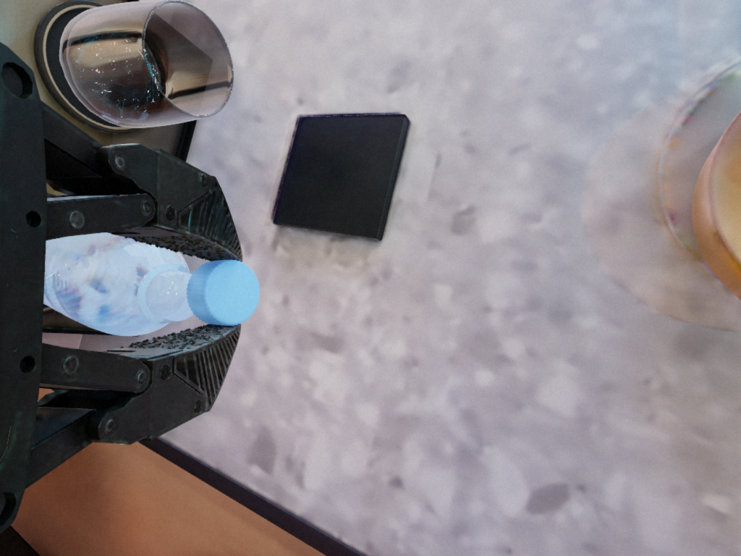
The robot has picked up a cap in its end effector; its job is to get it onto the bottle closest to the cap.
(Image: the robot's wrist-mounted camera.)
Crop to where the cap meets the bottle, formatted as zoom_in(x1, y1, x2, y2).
zoom_in(110, 200, 250, 340)
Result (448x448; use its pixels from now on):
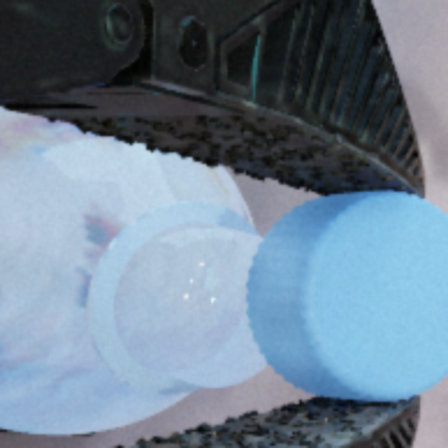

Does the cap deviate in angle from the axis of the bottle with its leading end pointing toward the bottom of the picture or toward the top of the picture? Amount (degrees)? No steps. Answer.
9 degrees down

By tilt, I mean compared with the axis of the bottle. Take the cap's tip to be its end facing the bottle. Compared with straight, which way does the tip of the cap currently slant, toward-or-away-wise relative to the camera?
Away from the camera

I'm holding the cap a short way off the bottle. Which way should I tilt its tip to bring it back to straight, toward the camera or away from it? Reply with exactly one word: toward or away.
toward

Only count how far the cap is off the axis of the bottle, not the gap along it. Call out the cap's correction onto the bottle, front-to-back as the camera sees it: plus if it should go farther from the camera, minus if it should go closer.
+2.3 mm
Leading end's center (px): (341, 296)
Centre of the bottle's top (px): (229, 310)
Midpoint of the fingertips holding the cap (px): (385, 296)
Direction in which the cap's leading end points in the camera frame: [-0.82, 0.02, 0.57]
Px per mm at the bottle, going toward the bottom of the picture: 6.4
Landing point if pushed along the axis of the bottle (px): (231, 266)
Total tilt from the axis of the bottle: 12 degrees
